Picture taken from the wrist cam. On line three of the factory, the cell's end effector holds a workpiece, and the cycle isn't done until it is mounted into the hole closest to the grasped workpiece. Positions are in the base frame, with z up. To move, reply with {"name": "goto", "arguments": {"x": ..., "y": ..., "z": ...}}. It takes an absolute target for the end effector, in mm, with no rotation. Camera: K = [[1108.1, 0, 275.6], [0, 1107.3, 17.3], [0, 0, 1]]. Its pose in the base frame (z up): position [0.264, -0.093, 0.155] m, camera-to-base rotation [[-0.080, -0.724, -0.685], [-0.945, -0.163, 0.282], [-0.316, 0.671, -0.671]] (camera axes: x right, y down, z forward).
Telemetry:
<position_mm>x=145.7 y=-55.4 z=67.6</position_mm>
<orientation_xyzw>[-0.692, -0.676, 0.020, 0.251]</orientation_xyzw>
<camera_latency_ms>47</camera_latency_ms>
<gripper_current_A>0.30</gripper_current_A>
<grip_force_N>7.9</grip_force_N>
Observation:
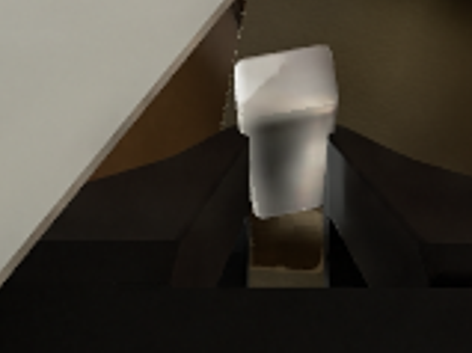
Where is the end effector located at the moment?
x=145.7 y=-55.4 z=67.6
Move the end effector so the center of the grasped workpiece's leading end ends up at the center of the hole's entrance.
{"name": "goto", "arguments": {"x": 128.9, "y": -53.0, "z": 64.6}}
